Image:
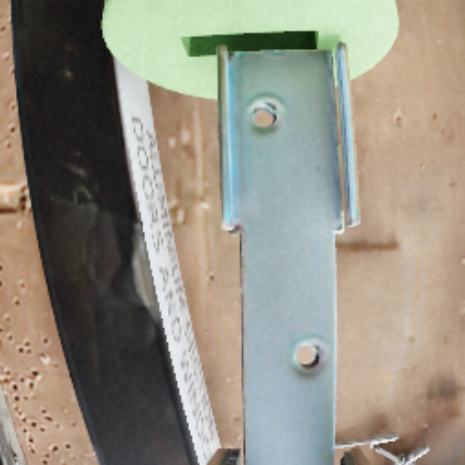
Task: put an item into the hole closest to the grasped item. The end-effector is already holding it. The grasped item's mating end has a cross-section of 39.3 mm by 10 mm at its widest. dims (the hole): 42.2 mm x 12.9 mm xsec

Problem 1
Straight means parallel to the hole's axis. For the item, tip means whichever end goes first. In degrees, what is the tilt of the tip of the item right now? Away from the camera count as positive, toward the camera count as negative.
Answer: -5°
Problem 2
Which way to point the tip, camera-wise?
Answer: Away from the camera.
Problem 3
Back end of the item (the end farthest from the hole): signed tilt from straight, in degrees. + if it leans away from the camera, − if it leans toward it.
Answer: 5°
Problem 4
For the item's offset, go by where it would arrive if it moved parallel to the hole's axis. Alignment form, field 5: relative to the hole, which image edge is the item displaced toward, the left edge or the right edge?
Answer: Right edge
